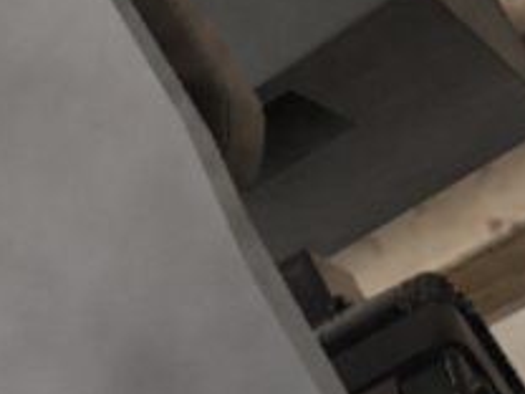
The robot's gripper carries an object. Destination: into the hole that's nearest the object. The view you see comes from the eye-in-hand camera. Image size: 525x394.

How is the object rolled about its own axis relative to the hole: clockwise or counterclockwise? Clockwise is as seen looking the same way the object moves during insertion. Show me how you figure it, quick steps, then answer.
Across its leading end, its midline runs from [203, 329] to [330, 260]
Matched to the hole, that would run from [207, 329] to [326, 258]
So it's rolled about 8° clockwise
Answer: clockwise
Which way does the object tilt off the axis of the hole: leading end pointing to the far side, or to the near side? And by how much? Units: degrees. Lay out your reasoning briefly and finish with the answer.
If it were straight, the object would be seen about 75° from end-on
It's seen about 75° from end-on
Its tail end leans 75 - 75 = 0°
Answer: 0°
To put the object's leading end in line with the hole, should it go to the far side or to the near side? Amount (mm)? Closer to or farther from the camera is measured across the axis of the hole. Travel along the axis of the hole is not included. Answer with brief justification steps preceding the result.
Leading end at [265, 295], hole at [262, 148]
Gap along the axis ≈ 22.7 mm
Pushed straight in, it lands at [212, 178]
Its miss has a component of 5.6 px to the far side
Scale that way ≈ 2.12 px/mm
Offset = 5.6 / 2.12 = 2.6 mm
Answer: 2.6 mm to the near side
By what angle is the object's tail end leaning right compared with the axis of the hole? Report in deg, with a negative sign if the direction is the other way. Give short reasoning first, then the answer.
Leading end at [265, 295]
10 mm back along its center line: [291, 348]
If it were straight, that would be at [290, 348]
The difference has a component of 0.5 px right
At about 6.1 px/mm, that's 0.5 / 6.1 = 0.1 mm
Its tail end leans asin(0.1 / 10) = 1° that way, so its leading end points left
Answer: 1
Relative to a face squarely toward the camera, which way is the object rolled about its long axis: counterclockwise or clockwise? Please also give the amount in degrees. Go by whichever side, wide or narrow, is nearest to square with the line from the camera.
14° counterclockwise
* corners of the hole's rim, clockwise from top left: [159, 175], [289, 89], [357, 124], [239, 199]
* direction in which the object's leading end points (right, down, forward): [-0.40, -0.87, 0.27]
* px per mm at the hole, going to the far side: 2.2
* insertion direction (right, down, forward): [-0.40, -0.88, 0.27]
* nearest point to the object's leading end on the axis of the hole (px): [318, 266]
